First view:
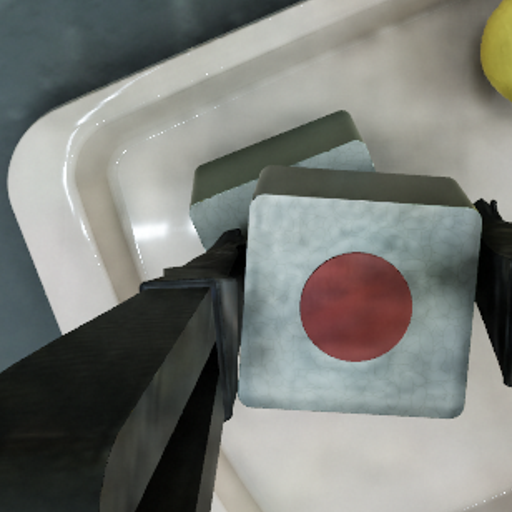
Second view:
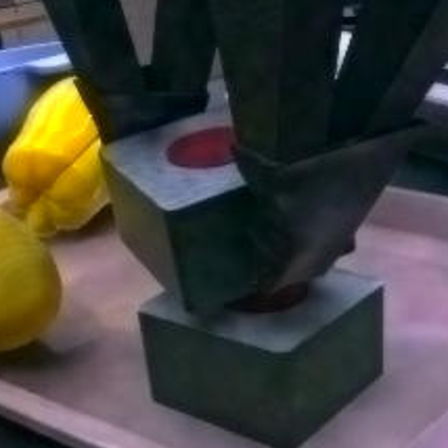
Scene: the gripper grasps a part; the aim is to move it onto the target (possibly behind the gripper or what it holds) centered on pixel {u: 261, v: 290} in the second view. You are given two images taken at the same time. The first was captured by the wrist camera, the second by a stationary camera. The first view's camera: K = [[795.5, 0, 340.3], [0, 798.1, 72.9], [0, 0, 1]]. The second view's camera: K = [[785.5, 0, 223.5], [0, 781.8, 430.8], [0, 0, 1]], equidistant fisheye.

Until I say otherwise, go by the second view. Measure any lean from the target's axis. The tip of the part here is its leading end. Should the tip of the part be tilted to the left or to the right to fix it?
The tip should be tilted to the left.

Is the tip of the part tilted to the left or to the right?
The tip is tilted to the right.

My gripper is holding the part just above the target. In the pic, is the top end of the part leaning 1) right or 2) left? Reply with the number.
2

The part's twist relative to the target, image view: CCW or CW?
CW

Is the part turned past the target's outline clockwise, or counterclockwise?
clockwise

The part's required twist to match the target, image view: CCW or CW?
CCW

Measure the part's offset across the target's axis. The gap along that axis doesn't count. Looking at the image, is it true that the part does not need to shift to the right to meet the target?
No

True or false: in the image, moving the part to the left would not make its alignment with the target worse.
False

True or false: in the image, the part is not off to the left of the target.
False

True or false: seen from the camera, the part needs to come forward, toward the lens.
True

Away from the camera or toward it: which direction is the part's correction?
Toward the camera.

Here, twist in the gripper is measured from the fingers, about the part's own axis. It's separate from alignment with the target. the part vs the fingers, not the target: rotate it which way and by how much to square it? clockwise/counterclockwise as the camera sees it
counterclockwise, 7°

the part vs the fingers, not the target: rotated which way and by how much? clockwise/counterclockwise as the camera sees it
clockwise, 7°

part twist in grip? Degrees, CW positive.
+7°

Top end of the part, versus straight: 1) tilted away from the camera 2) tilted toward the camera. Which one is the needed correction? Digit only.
1

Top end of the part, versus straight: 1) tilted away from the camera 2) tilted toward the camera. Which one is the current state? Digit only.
2
